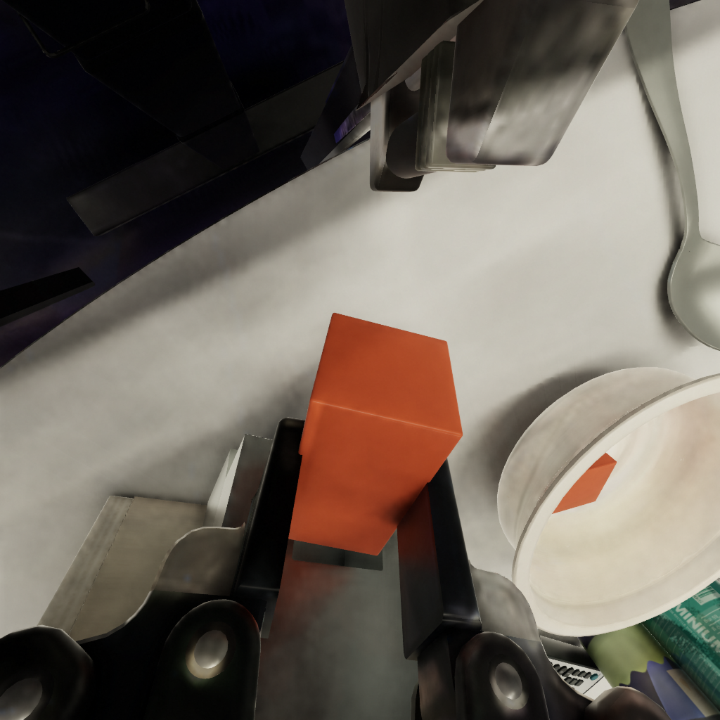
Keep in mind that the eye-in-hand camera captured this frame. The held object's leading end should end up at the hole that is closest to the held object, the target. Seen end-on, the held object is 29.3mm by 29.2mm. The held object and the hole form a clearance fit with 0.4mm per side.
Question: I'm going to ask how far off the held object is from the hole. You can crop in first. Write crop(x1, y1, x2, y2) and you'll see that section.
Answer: crop(130, 220, 520, 610)
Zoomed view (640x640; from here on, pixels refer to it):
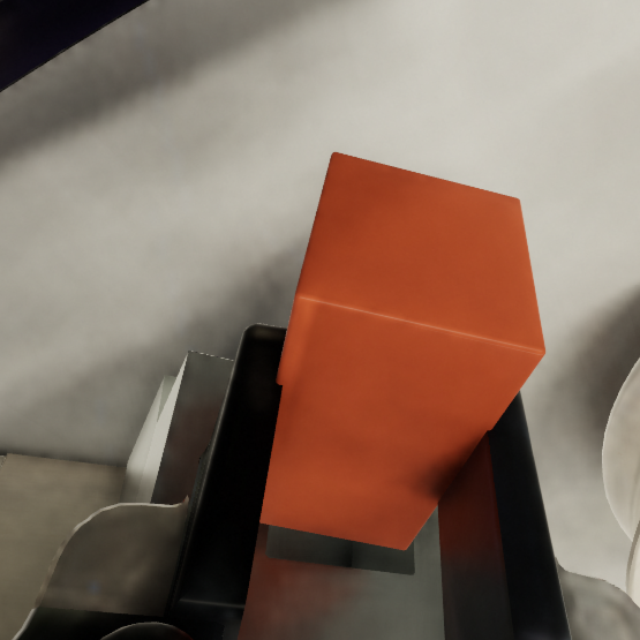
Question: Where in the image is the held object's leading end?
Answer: [337, 458]
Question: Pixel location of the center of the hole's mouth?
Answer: [346, 483]
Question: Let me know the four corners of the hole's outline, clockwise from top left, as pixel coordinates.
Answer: [283, 399], [409, 426], [415, 575], [265, 557]
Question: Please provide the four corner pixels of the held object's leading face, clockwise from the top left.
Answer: [279, 379], [412, 408], [406, 552], [244, 521]
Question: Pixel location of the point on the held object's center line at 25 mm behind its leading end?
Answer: [367, 386]
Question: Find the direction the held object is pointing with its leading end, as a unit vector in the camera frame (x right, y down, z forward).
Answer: [-0.24, 0.73, 0.64]
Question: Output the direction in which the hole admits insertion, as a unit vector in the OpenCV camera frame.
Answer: [-0.42, 0.62, 0.66]
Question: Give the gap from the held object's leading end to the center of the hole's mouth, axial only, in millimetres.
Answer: 7.0
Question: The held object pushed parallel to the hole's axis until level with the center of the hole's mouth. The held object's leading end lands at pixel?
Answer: [324, 471]
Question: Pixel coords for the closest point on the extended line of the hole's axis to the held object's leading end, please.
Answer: [360, 471]
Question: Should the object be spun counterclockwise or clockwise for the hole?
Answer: Counterclockwise
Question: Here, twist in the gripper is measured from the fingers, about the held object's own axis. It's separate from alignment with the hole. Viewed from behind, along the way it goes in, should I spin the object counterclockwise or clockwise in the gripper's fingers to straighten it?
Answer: counterclockwise
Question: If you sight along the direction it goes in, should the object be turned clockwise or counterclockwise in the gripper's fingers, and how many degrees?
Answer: Counterclockwise, 2.6 degrees
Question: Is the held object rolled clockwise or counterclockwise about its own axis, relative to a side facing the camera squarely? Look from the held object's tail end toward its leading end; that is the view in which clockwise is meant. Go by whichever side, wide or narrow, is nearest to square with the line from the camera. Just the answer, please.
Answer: Counterclockwise
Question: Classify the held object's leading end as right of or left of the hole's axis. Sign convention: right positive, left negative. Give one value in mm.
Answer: -4.8
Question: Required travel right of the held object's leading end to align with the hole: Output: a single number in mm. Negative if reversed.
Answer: 4.8
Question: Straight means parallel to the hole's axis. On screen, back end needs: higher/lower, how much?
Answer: Lower, 5.4°
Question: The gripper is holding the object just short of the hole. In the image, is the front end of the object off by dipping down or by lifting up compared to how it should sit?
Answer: down
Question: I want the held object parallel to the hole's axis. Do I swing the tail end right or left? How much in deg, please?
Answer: 11.1° right
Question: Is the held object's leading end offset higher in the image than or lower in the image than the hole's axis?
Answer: Higher
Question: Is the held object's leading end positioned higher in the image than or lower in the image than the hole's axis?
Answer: Higher
